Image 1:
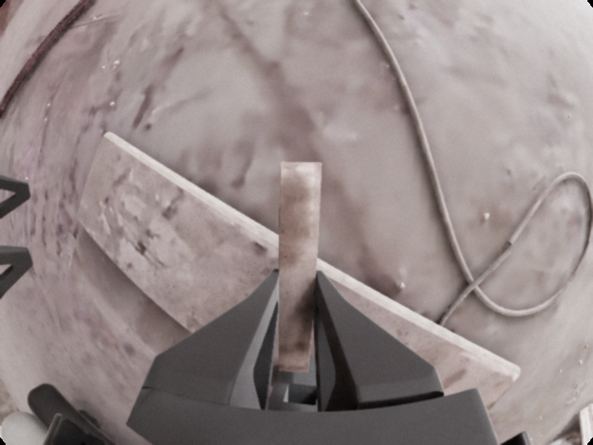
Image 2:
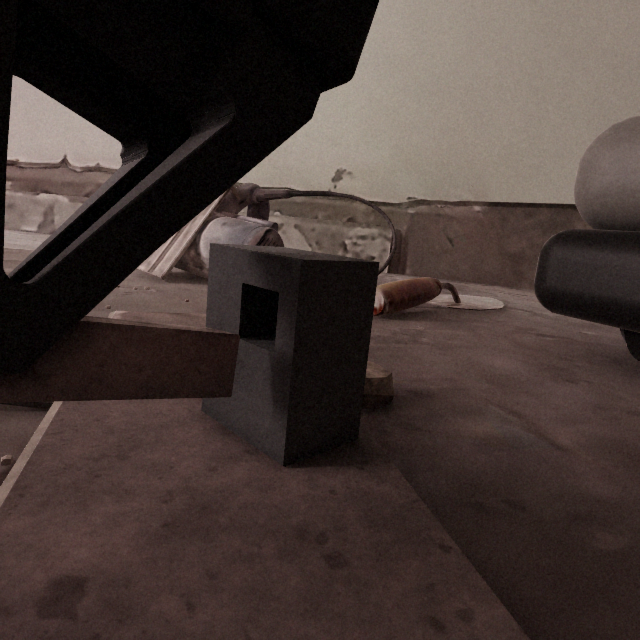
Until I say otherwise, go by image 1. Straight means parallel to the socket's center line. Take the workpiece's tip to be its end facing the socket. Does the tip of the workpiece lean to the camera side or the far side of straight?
It leans to the far side, by 9°.
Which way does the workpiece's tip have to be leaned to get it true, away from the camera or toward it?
Toward
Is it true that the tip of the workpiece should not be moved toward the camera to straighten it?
No
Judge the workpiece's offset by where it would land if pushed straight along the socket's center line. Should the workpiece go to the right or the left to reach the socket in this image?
The right
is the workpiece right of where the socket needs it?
no
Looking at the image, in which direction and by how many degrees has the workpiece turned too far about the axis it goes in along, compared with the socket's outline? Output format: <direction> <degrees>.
counterclockwise 6
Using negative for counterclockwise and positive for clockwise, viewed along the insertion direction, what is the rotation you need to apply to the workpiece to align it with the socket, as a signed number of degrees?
+6°
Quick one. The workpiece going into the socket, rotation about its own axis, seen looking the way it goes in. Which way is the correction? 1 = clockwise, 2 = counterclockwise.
1
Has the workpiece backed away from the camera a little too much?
Yes
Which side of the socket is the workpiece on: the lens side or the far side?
the far side
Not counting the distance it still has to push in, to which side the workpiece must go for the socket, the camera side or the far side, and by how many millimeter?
To the camera side, 10 mm.
